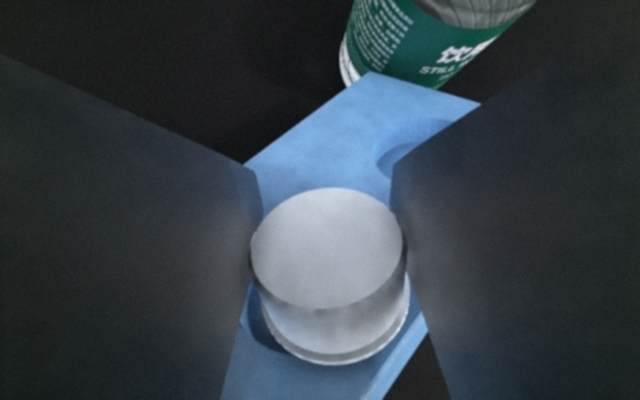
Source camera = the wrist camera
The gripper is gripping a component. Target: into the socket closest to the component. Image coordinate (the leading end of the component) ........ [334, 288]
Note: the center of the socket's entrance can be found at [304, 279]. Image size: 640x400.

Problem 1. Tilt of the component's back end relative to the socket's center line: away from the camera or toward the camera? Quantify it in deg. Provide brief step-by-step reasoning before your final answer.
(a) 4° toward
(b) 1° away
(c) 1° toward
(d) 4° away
If it were straight, the component would be seen about 27° from end-on
It's seen about 31° from end-on
Its back end leans 31 - 27 = 4° away from the camera, so its leading end points toward the camera
Answer: d
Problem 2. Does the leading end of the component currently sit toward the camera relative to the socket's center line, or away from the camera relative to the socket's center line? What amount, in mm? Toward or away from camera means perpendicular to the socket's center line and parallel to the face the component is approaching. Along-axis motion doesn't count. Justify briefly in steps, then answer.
Leading end at [334, 288], socket at [304, 279]
Gap along the axis ≈ 3.7 mm
Pushed straight in, it lands at [335, 295]
Its miss has a component of 24.8 px toward the camera
Scale that way ≈ 3.9 px/mm
Offset = 24.8 / 3.9 = 6.4 mm
Answer: Toward, 6.4 mm
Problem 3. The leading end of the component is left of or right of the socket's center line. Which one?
Right
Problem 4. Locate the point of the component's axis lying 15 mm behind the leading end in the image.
[326, 246]
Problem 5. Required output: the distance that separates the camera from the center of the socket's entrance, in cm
8.2 cm
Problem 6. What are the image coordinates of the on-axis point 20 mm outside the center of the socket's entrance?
[287, 230]
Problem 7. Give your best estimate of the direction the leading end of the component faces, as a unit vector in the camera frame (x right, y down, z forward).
[0.13, 0.71, 0.69]
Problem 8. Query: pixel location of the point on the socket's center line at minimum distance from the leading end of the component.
[301, 271]
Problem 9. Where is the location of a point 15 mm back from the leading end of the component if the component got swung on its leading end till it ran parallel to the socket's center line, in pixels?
[326, 251]
